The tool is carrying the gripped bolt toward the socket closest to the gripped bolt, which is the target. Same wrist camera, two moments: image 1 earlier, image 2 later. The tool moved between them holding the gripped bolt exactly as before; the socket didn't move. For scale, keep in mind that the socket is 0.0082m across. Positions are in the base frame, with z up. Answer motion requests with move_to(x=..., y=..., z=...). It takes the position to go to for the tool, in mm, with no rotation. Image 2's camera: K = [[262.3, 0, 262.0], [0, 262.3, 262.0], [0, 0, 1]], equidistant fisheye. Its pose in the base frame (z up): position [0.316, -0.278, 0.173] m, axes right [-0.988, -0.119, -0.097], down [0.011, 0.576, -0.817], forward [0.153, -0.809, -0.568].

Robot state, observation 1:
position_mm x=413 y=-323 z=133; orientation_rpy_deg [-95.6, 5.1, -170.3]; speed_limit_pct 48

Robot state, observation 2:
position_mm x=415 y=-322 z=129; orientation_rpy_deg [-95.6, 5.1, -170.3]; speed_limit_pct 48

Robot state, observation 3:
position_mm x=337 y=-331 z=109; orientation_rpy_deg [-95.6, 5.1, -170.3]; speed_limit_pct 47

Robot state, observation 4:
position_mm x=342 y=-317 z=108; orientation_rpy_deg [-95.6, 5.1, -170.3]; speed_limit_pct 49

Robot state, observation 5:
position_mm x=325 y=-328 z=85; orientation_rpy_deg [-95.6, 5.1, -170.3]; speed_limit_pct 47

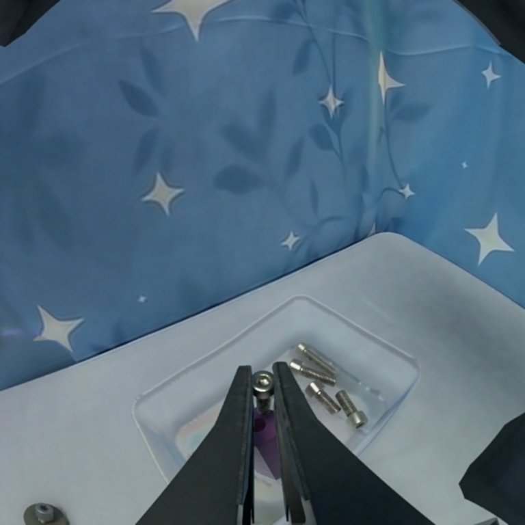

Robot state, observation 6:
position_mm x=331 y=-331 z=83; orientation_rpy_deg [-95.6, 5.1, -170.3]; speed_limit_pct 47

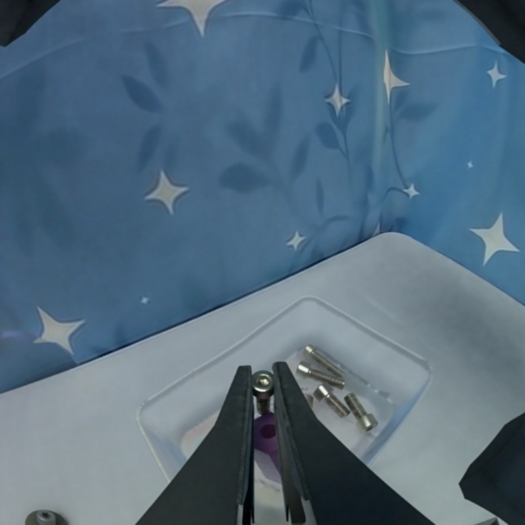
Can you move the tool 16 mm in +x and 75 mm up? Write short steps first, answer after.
Now at x=331 y=-331 z=83
Move by x=16 y=0 z=75
x: 331 + 16 = 347
y: -331 + 0 = -331
z: 83 + 75 = 158
Final answer: move_to(x=347, y=-331, z=158)
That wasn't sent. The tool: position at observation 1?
x=413 y=-323 z=133
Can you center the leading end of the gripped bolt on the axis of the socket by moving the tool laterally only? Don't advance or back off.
move_to(x=329, y=-323, z=85)
